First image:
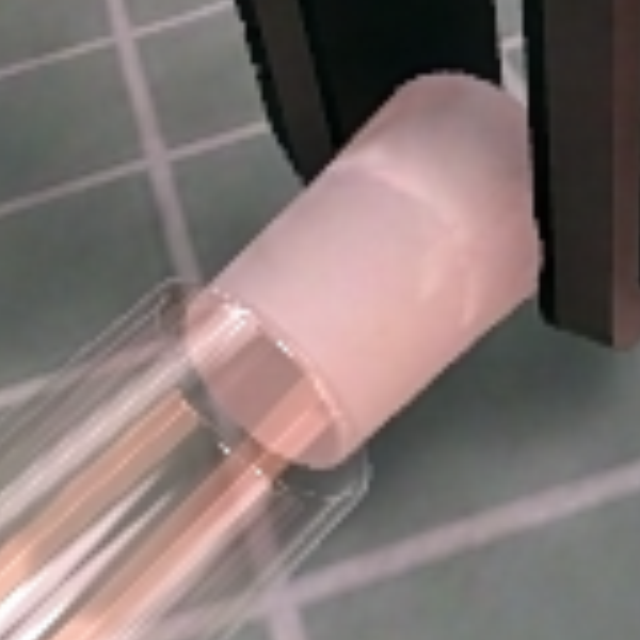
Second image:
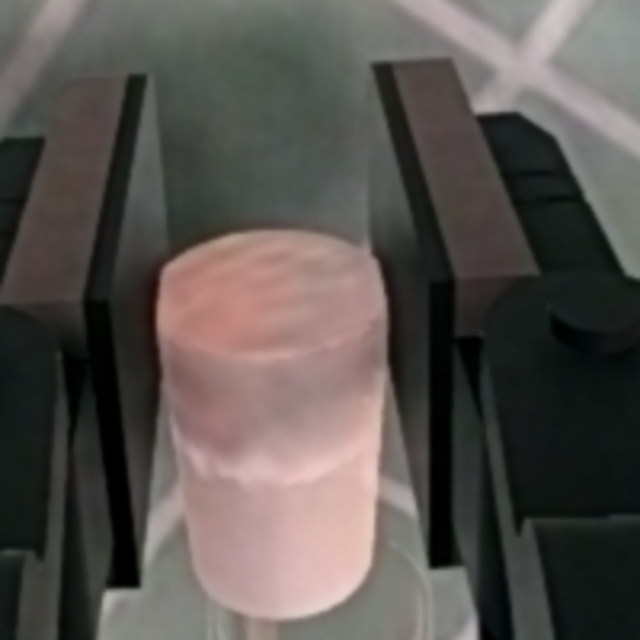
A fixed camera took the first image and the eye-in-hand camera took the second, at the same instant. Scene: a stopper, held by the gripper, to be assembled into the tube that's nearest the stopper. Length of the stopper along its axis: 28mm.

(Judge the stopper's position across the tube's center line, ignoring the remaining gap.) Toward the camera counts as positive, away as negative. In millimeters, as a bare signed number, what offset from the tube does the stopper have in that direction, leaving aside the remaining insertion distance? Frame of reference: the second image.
-3.0
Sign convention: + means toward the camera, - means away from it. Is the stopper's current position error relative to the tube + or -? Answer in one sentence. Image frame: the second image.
The error is -.
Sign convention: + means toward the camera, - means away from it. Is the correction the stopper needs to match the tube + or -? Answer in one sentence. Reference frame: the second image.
The correction is +.
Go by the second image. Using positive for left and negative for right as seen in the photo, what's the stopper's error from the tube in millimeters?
+3.2 mm
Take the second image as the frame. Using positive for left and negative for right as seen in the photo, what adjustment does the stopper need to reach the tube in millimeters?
-3.2 mm
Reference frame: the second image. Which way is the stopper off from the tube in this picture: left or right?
left
